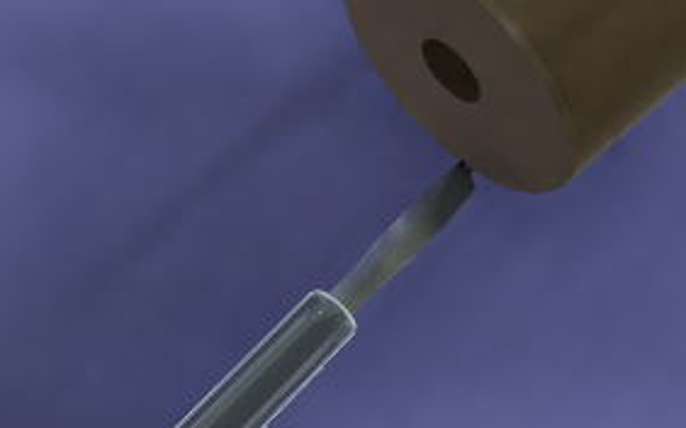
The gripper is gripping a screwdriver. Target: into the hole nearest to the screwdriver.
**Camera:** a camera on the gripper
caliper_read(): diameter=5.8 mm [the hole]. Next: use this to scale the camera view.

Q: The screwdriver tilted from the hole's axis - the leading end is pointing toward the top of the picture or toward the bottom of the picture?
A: up
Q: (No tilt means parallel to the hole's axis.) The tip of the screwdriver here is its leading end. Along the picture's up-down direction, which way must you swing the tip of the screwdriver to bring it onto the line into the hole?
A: Downward
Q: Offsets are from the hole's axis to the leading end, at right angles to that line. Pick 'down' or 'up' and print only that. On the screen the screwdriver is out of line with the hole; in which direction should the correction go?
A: up
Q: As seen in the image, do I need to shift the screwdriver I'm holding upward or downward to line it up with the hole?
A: upward
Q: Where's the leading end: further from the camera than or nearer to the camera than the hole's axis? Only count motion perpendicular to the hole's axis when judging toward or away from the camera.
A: further
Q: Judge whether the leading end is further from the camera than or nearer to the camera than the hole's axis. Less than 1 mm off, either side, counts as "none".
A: further
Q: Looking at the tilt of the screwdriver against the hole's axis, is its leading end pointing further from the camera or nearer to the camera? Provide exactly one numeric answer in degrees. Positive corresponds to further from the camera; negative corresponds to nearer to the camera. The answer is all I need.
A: 0
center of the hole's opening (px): (450, 70)
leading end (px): (468, 174)
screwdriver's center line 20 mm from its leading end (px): (282, 364)
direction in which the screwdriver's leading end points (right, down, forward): [0.71, -0.69, 0.16]
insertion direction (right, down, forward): [0.77, -0.63, 0.15]
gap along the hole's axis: 2.7 mm
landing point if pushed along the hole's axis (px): (495, 151)
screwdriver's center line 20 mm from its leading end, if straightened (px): (265, 346)
